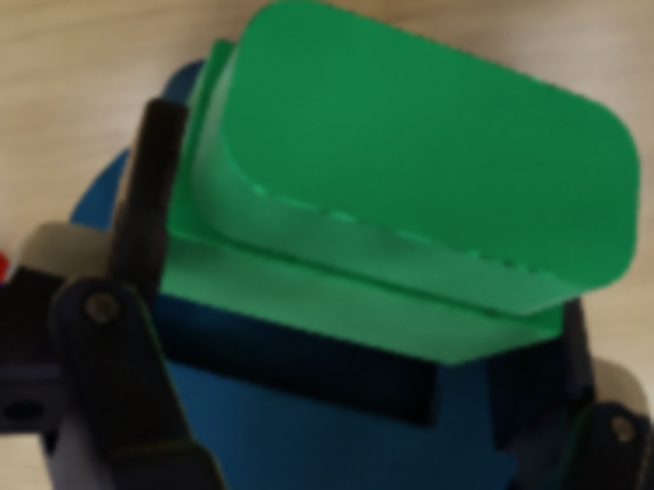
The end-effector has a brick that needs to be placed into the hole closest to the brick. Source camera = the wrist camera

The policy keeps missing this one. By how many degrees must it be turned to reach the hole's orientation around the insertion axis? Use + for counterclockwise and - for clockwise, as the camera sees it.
-4°
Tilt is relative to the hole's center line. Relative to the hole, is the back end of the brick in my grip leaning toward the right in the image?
Yes
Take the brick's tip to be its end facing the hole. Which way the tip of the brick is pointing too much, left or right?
It points too much to the left.
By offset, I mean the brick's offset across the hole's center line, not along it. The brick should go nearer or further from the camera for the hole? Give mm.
Nearer, 5.4 mm.
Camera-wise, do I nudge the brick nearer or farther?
nearer
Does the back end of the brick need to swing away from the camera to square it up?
Yes
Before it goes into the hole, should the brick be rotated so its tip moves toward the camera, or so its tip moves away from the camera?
It should be rotated so its tip moves toward the camera.
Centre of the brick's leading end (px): (317, 249)
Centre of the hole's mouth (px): (302, 317)
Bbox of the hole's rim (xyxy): [131, 207, 463, 429]
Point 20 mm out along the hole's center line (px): (312, 288)
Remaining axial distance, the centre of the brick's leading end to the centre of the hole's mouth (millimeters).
Unclear from this far: about 14 to 33 mm. A closer look would help.
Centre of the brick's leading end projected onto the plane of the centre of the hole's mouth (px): (304, 292)
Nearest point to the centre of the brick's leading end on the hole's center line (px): (315, 277)
